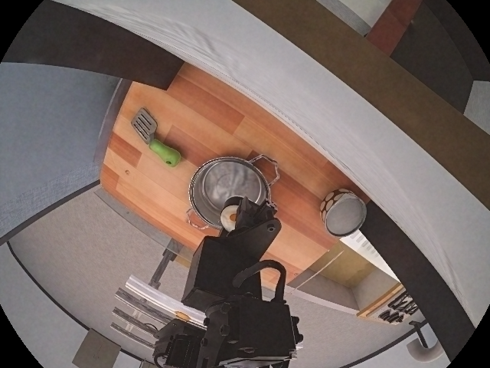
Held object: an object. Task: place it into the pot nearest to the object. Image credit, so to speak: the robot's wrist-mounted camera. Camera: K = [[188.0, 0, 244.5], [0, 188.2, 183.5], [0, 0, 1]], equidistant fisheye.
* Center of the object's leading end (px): (240, 208)
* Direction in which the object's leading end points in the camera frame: [0.07, -0.39, 0.92]
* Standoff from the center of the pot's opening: 14 mm
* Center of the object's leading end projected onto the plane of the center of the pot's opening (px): (241, 203)
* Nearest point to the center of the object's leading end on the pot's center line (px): (226, 203)
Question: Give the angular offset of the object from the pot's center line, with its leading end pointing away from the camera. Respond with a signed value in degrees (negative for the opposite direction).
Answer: -1
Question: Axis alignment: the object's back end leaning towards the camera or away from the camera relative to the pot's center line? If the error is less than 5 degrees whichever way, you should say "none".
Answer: none
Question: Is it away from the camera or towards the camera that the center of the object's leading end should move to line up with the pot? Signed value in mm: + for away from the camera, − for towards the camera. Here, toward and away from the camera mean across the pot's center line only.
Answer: -2
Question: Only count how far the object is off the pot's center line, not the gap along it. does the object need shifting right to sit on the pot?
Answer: no
